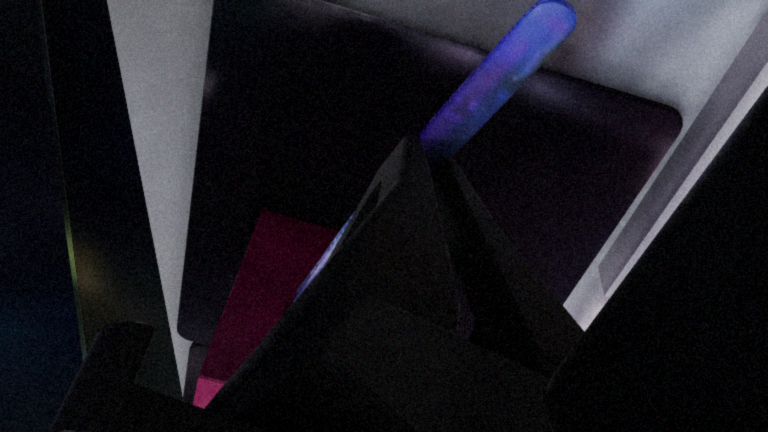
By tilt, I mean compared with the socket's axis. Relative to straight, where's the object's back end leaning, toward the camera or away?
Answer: It's leaning toward the camera.
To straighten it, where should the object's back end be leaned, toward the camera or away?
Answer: It should be leaned away from the camera.
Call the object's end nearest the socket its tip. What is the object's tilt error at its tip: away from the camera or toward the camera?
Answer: The tip is off by 10° away from the camera.
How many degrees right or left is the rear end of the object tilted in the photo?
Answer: 14° right.
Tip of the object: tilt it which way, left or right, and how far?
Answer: 14° to the right
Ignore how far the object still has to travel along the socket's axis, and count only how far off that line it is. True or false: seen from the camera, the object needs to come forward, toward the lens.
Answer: True
